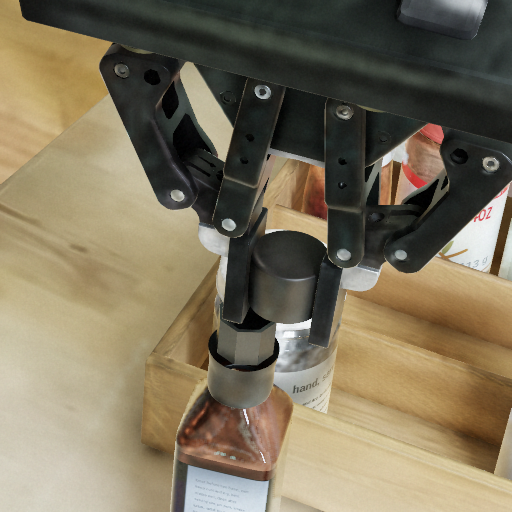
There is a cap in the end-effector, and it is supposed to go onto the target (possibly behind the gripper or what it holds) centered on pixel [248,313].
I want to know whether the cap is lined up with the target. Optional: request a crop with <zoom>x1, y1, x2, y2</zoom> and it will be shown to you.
<zoom>190, 230, 410, 450</zoom>
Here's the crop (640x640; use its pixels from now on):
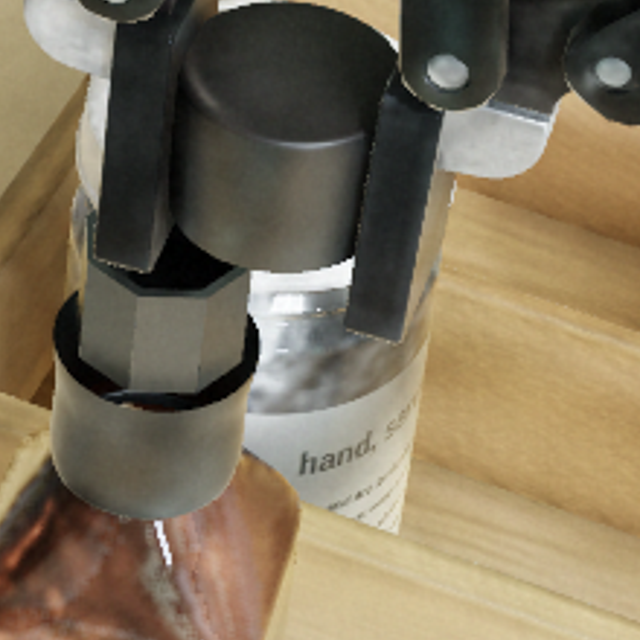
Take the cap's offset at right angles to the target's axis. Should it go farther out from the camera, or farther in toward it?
Farther out from the camera, 6 mm.
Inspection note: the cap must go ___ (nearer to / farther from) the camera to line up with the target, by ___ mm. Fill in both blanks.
Farther from, 6 mm
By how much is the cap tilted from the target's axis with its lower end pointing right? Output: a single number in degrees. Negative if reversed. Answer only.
0
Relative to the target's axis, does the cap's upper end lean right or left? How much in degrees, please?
0°
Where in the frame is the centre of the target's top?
(169,241)
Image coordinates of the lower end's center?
(276,200)
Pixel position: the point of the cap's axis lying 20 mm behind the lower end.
(292,70)
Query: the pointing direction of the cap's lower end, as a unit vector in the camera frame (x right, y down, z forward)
[-0.08, 0.77, 0.63]
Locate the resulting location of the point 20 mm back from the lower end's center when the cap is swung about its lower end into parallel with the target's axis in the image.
(293,71)
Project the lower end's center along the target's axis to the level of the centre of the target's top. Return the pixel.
(264,288)
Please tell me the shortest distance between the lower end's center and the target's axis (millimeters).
14 mm
